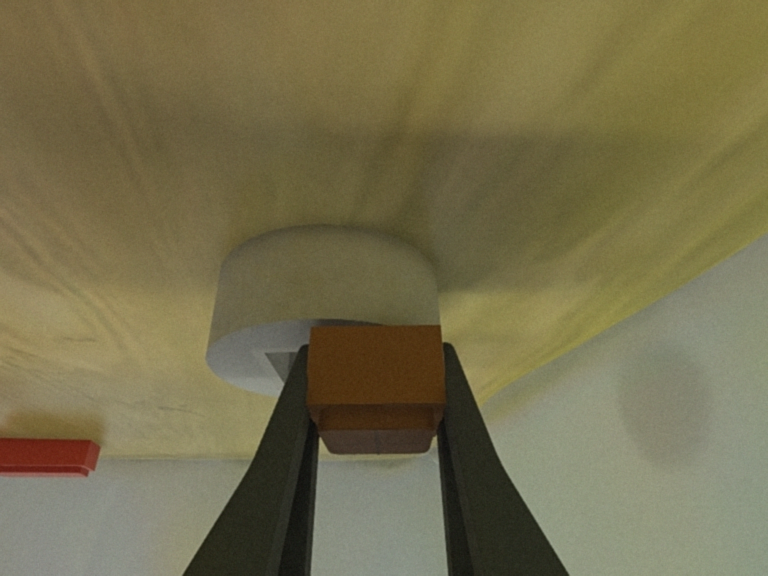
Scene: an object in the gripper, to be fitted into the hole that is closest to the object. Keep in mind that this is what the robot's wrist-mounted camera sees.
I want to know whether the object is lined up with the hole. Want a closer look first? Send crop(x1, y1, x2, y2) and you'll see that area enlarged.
crop(170, 156, 590, 576)
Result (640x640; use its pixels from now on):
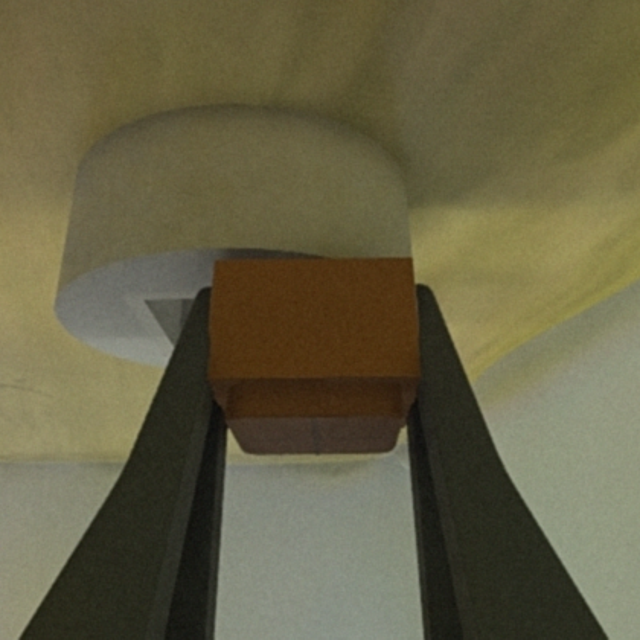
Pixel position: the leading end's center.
[316, 298]
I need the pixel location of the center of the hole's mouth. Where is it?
[240, 326]
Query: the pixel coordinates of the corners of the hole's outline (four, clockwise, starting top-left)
[143, 299], [317, 294], [320, 347], [177, 352]
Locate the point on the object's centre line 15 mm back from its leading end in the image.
[316, 381]
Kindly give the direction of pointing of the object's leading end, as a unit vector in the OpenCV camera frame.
[-0.01, -0.86, 0.52]
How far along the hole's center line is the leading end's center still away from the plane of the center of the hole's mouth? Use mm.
2.7 mm
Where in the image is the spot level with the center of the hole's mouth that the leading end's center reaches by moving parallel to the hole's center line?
[315, 284]
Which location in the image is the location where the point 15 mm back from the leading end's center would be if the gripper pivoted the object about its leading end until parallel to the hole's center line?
[318, 382]
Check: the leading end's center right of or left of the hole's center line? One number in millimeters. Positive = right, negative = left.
+14.4
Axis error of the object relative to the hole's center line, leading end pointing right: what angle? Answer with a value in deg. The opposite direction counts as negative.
+1
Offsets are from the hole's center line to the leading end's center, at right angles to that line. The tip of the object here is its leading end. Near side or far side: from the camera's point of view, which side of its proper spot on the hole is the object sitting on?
Near side
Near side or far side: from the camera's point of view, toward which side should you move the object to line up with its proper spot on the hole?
Far side
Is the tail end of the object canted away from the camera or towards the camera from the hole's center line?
towards
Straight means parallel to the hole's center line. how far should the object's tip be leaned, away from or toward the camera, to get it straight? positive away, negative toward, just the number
-2°
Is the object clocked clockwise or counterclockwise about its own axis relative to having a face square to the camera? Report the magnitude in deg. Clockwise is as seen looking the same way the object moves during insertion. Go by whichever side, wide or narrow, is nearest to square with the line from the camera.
2° counterclockwise
